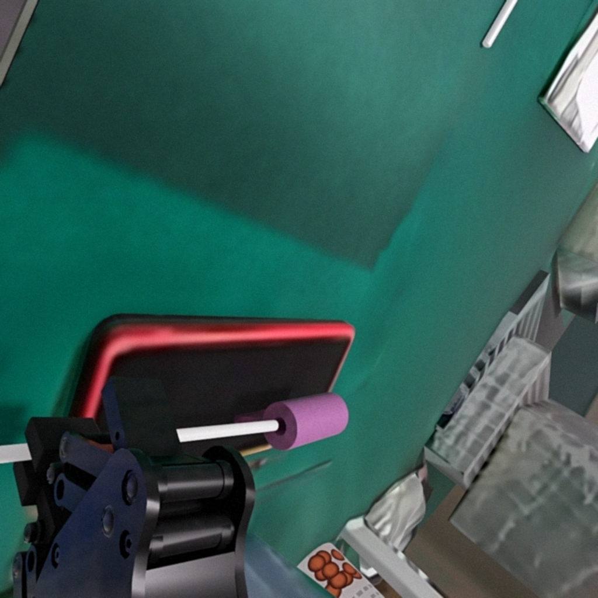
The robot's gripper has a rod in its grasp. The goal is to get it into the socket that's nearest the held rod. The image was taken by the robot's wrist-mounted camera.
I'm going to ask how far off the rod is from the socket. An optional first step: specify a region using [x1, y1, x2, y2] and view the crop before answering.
[200, 380, 300, 480]
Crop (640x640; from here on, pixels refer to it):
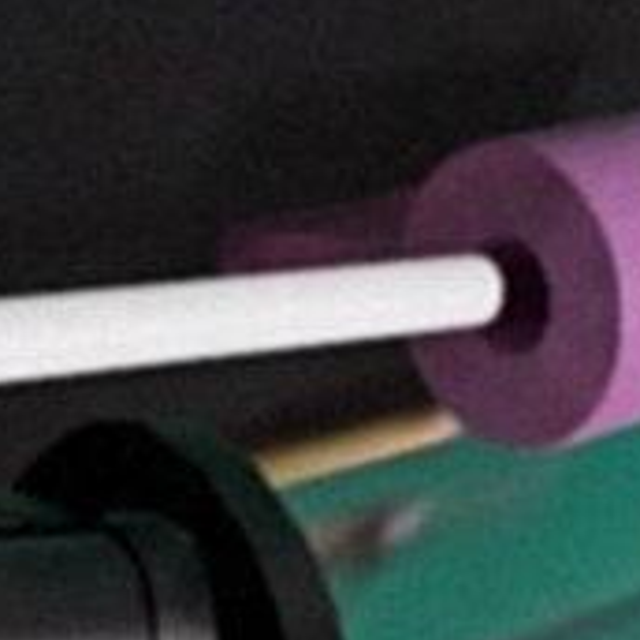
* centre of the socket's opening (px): (507, 296)
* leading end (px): (482, 288)
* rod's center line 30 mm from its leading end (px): (176, 321)
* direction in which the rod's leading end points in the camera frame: [0.63, 0.12, 0.77]
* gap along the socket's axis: 2.2 mm
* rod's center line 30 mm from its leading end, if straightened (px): (176, 365)
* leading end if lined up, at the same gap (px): (487, 301)
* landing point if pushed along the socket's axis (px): (501, 283)
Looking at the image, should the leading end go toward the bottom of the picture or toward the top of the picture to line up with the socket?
down
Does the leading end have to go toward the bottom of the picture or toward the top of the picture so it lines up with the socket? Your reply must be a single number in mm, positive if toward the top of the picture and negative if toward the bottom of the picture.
-0.9
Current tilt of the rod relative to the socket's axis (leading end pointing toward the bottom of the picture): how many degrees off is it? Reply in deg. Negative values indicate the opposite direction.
5
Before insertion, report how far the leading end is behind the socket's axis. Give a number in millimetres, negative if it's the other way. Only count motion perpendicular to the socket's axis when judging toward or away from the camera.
0.2
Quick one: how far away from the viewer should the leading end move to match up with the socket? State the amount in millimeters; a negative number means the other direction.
-0.2
